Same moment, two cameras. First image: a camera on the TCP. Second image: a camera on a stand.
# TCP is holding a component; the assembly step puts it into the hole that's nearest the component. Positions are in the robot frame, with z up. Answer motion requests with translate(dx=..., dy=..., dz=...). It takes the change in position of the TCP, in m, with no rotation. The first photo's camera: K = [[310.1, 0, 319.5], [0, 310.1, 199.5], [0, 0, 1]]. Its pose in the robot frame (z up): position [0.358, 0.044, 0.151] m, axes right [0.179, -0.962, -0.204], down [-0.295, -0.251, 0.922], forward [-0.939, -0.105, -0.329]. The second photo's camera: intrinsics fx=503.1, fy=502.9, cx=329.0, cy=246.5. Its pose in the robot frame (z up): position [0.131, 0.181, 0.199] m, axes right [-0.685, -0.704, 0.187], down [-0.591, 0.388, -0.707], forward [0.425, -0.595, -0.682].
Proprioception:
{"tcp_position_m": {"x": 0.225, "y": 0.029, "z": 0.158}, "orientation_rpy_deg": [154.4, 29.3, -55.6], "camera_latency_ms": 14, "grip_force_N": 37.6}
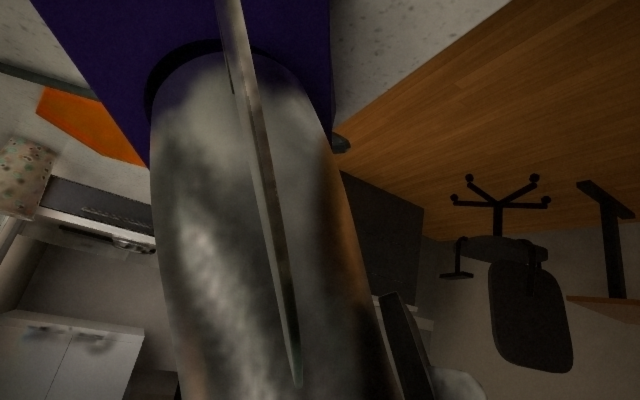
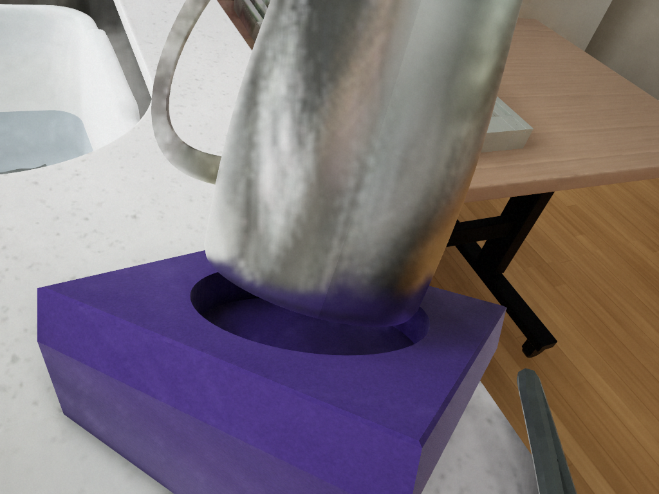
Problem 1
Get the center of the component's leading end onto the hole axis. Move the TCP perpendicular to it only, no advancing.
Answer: translate(dx=-0.004, dy=0.003, dz=0.003)
